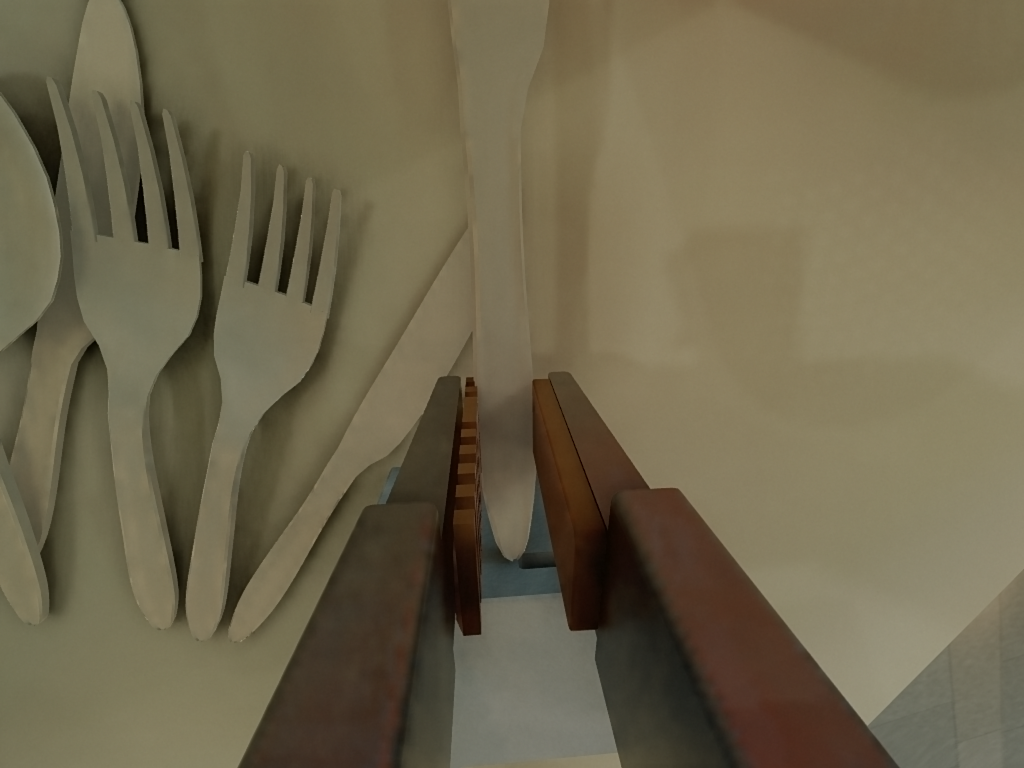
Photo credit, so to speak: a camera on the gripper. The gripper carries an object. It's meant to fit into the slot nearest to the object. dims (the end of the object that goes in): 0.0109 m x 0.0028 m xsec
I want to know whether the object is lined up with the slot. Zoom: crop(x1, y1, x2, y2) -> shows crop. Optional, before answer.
crop(370, 390, 600, 620)
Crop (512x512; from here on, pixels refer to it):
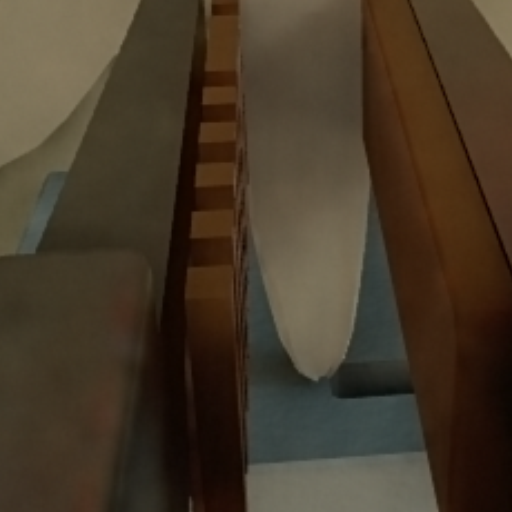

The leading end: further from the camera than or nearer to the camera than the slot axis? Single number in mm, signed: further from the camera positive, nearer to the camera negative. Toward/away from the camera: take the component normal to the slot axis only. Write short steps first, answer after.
Leading end at [318, 370], slot at [397, 376]
Gap along the axis ≈ 0.6 mm
Pushed straight in, it lands at [318, 375]
Its miss has a component of 2.4 px further from the camera
Scale that way ≈ 8.02 px/mm
Offset = 2.4 / 8.02 = 0.3 mm
Final answer: +0.3

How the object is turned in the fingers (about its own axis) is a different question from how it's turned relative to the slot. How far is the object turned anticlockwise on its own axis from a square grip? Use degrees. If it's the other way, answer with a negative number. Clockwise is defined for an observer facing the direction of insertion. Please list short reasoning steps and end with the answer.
Across its leading end, its midline runs from [295, 378] to [340, 362]
Square in the fingers, that would run from [294, 372] to [342, 368]
So it's rolled about 19° anticlockwise
Final answer: +19

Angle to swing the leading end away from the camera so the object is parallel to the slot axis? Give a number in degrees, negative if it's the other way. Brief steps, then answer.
If it were straight, the object would be seen about 47° from end-on
It's seen about 48° from end-on
Its back end leans 48 - 47 = 1° further from the camera, so its leading end points nearer to the camera
Final answer: +1

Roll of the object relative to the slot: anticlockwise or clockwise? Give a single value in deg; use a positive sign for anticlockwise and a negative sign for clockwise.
+19

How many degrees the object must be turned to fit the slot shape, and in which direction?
19° clockwise

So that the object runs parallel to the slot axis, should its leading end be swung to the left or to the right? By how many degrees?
left, 1°

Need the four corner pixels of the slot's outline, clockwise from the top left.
[328, 364], [459, 355], [469, 389], [331, 399]

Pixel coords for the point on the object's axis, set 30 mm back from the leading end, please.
[302, 75]

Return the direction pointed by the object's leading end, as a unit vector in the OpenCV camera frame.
[0.04, 0.94, 0.34]

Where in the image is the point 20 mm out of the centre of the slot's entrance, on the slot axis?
[396, 189]
